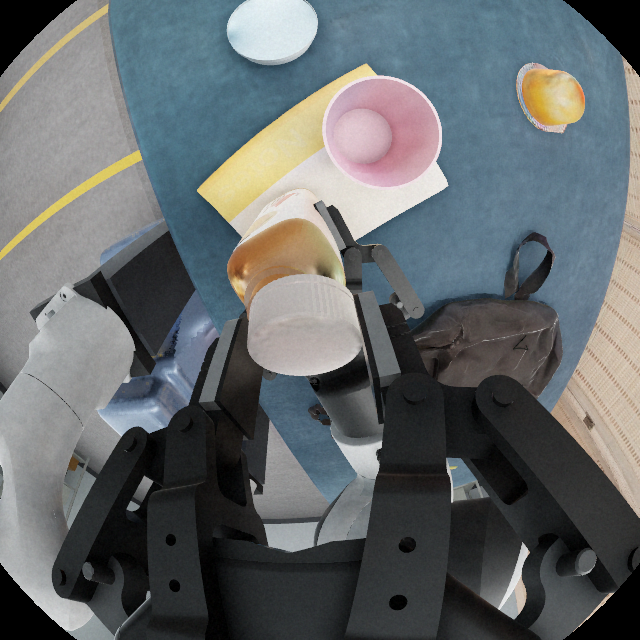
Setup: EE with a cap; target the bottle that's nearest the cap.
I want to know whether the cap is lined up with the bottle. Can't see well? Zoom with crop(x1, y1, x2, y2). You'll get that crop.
crop(190, 160, 420, 390)
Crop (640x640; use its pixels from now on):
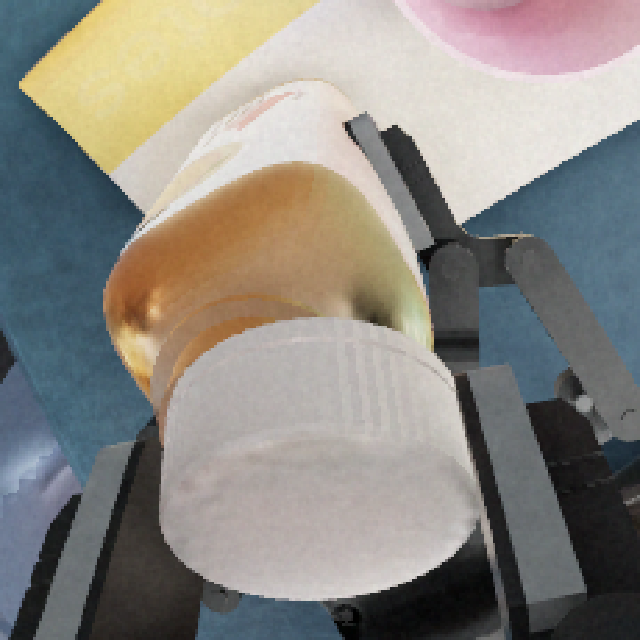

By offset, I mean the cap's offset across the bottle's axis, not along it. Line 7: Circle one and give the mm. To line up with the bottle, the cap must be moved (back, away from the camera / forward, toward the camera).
Back, away from the camera, 15.3 mm

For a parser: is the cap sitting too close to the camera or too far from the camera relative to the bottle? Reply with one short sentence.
It is too close to the camera.

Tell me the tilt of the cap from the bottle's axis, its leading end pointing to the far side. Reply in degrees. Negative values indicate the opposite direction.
-17

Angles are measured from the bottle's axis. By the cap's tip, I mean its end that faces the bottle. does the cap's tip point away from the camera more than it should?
no

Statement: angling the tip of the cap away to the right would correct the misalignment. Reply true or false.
true

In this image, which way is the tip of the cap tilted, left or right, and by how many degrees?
Left, 5 degrees

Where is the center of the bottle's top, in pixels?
[253, 433]

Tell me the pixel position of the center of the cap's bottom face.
[314, 423]

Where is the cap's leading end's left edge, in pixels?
[167, 421]

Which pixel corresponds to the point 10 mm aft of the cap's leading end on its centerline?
[318, 485]

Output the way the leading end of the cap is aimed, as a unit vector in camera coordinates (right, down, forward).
[-0.09, -0.80, 0.60]

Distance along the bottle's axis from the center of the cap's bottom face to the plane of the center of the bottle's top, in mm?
18.6 mm

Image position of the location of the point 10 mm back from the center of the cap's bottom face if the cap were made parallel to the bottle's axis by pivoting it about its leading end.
[313, 468]

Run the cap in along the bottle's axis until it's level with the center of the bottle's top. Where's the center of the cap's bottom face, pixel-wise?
[315, 355]
